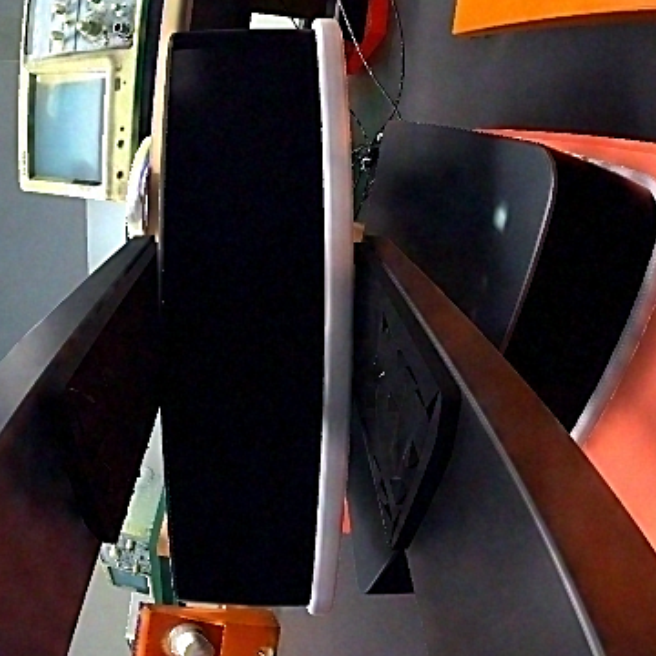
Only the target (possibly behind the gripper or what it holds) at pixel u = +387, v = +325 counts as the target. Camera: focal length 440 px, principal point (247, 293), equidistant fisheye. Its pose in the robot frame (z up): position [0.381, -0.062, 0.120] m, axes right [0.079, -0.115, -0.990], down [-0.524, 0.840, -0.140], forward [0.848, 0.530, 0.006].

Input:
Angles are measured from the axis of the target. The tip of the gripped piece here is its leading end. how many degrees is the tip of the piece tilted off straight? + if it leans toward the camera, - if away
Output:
+2°
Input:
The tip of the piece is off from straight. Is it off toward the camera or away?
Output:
toward
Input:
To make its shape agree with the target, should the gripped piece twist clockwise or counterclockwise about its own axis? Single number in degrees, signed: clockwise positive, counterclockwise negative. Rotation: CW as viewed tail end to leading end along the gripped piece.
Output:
23
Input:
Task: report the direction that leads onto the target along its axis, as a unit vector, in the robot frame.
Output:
[0.00, 0.00, -1.00]
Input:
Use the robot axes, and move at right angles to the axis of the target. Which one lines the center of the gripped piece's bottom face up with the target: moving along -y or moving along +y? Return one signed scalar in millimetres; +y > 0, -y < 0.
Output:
0.1
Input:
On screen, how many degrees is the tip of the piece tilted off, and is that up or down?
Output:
8°, up
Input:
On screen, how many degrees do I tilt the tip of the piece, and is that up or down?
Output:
8°, down
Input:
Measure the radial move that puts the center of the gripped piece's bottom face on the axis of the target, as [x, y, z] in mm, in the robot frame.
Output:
[-0.4, 0.1, 0.0]
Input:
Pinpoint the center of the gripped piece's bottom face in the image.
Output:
(318, 314)
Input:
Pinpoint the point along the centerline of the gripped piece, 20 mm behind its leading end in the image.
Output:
(243, 314)
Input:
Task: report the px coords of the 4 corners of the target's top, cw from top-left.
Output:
(384, 117), (564, 145), (357, 606), (327, 378)
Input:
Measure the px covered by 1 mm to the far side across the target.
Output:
1.1
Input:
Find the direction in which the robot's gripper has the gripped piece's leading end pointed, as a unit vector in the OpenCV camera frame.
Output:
[1.00, 0.00, -0.04]
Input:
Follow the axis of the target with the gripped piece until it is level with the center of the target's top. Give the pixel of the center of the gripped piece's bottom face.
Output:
(387, 324)
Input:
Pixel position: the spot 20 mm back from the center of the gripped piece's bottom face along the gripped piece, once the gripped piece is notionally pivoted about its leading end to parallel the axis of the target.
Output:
(244, 304)
